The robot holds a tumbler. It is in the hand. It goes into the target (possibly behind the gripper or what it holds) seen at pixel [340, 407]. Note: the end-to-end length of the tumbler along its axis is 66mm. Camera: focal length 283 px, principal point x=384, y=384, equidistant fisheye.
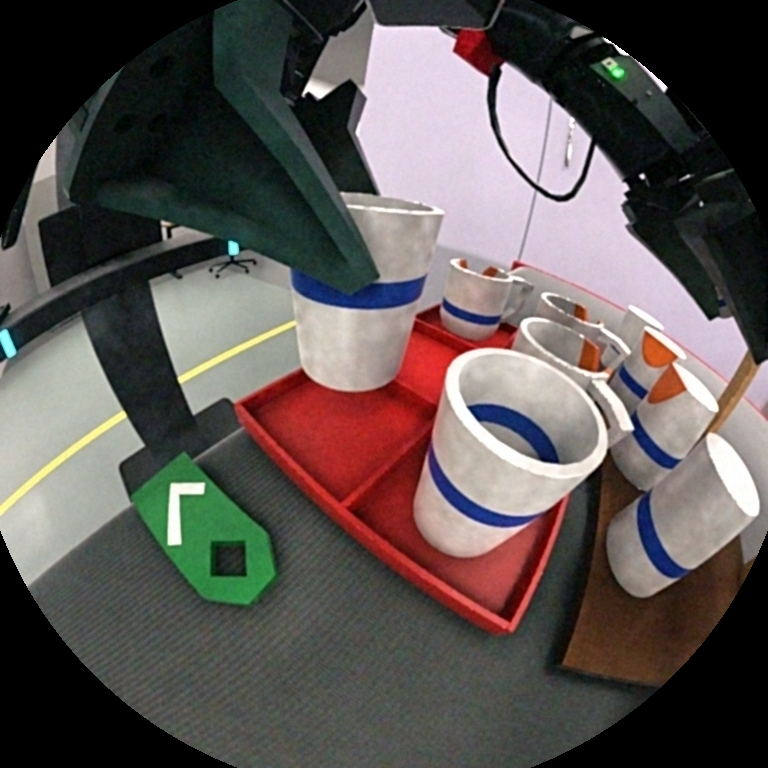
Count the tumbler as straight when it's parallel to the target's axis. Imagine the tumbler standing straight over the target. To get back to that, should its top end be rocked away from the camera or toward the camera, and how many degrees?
Away from the camera, 3 degrees.
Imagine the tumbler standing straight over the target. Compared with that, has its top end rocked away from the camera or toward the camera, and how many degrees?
Toward the camera, 3 degrees.
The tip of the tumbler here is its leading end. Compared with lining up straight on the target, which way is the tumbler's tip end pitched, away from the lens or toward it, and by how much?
Away from the lens, 3°
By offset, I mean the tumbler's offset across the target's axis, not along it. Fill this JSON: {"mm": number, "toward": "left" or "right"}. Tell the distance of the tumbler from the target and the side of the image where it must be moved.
{"mm": 4, "toward": "left"}
